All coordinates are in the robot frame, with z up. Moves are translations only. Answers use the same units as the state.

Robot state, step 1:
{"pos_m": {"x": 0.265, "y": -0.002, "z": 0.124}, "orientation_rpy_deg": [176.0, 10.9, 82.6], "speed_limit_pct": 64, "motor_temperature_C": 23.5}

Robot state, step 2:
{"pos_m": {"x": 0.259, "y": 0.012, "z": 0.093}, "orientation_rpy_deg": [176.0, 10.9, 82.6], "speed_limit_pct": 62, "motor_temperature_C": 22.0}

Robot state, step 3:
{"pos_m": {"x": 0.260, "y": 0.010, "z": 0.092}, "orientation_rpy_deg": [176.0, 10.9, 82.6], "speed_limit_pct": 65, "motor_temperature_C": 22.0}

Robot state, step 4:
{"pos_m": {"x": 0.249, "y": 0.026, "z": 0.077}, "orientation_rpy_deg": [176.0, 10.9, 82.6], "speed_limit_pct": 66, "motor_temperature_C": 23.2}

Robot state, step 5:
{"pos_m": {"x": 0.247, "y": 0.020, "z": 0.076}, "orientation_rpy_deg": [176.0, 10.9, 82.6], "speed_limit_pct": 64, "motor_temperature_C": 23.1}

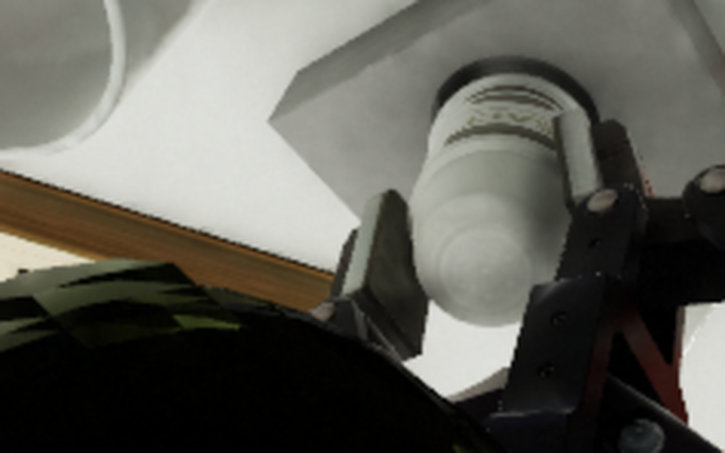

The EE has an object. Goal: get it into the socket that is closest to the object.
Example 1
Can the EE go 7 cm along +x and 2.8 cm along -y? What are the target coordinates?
{"x": 0.317, "y": -0.008, "z": 0.076}
